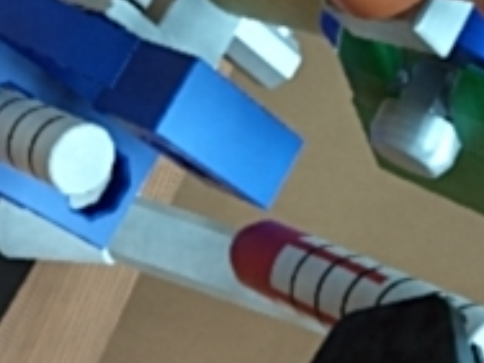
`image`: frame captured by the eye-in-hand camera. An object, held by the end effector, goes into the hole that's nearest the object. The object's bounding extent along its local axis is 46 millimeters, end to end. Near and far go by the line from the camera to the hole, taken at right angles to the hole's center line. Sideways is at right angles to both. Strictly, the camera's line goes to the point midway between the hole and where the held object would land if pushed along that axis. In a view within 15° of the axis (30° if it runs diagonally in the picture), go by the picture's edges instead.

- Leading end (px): (250, 249)
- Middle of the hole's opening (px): (99, 183)
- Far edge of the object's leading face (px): (273, 259)
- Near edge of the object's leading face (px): (227, 238)
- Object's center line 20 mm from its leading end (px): (342, 291)
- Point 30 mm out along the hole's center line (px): (234, 244)
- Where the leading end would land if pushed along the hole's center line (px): (90, 178)
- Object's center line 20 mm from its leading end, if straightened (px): (365, 300)
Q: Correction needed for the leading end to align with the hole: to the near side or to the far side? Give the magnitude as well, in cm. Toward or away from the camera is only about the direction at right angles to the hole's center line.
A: Far side, 0.18 cm
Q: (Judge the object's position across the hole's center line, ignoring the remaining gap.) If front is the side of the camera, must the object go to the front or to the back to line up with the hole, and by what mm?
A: To the back, 1.8 mm.
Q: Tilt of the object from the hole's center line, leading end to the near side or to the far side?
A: Far side
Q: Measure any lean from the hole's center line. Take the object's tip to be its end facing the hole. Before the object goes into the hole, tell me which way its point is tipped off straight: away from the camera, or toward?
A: Away
